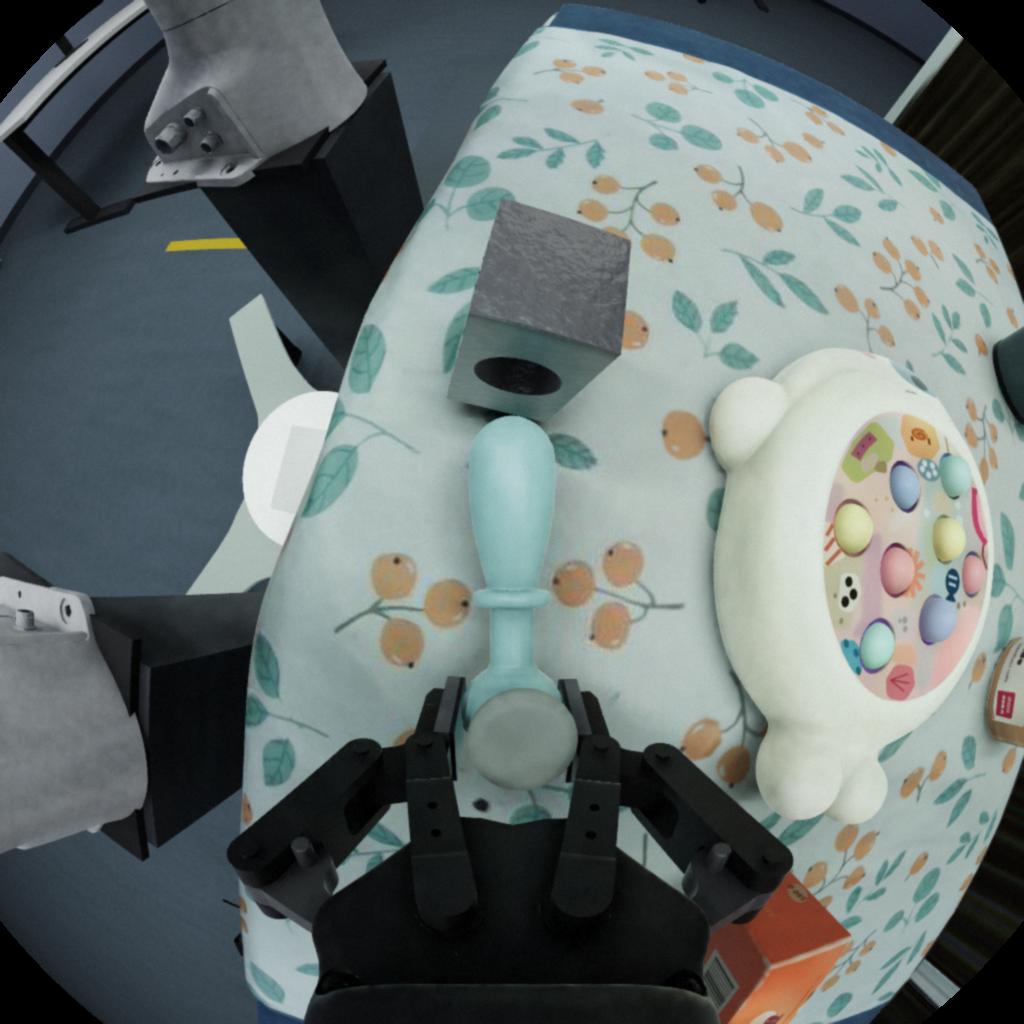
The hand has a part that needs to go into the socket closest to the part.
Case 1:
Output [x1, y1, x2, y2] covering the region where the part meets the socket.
[220, 240, 750, 770]
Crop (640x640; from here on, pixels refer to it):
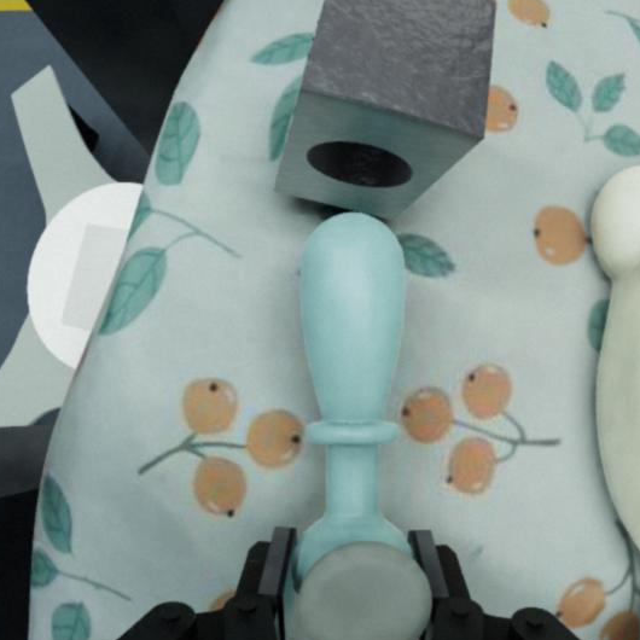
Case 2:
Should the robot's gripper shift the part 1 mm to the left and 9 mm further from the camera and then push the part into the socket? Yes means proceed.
No. That move goes the wrong way. Tilt the part's tail end 10° to the left, pivoting on its leading end. Shift the part 1 mm to the left and 9 mm nearer to the camera. Then slide it straight in.
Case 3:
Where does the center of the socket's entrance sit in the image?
x=359, y=166
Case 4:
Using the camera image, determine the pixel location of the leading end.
x=352, y=214
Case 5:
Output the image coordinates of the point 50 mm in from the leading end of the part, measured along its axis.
x=352, y=374
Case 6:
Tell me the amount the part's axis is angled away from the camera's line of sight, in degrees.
71°
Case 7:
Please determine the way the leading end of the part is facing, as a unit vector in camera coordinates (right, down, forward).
[0.01, -0.99, 0.13]
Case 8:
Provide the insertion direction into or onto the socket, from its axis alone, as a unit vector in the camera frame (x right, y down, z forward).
[0.18, -0.98, 0.13]
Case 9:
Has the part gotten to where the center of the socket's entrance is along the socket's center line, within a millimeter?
No
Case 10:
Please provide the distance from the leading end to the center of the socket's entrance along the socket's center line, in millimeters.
13 mm
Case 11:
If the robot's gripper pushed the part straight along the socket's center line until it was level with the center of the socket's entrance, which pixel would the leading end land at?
x=360, y=177
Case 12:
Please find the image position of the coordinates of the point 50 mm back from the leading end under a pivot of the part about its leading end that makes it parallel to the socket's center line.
x=322, y=372
